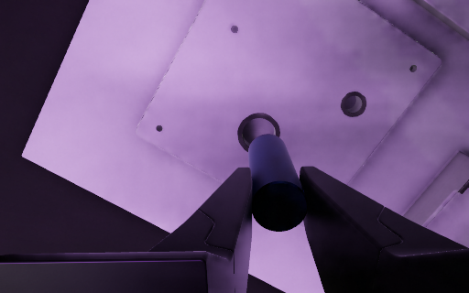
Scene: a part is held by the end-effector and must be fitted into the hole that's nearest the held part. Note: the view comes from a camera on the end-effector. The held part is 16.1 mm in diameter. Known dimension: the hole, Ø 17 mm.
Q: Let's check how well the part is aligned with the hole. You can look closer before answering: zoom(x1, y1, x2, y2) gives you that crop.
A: zoom(200, 90, 350, 240)
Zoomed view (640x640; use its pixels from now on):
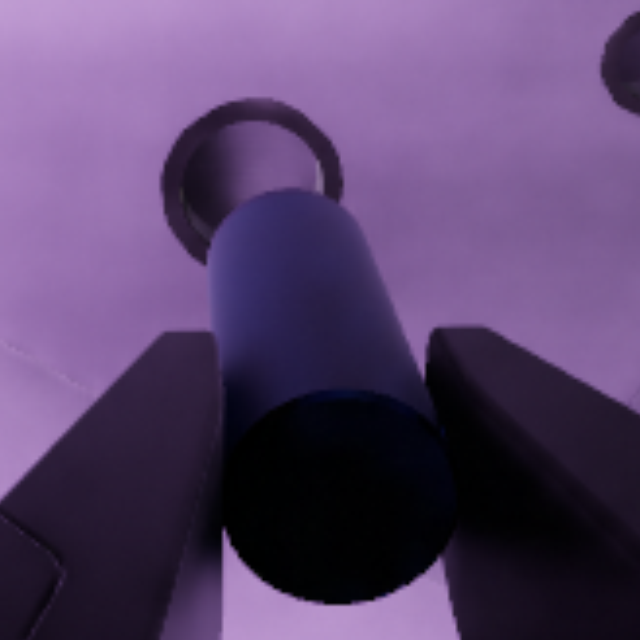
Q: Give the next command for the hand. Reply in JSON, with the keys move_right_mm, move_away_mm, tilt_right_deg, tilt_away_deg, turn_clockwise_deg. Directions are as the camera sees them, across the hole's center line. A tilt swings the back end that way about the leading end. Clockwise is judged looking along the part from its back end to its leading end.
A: {"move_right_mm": -2.0, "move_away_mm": 1.6, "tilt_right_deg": 0, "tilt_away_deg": 1, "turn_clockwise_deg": 0}
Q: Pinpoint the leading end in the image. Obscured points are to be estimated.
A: [288, 265]
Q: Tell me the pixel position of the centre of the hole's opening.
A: [252, 190]
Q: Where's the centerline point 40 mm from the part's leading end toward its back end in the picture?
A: [328, 441]
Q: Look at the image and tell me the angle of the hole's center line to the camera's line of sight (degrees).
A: 17°
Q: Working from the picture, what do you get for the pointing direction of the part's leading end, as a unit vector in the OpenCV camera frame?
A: [0.02, -0.30, 0.95]
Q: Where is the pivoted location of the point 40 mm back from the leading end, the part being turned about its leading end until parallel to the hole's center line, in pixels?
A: [333, 448]
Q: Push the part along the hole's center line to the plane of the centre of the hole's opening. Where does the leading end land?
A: [265, 174]
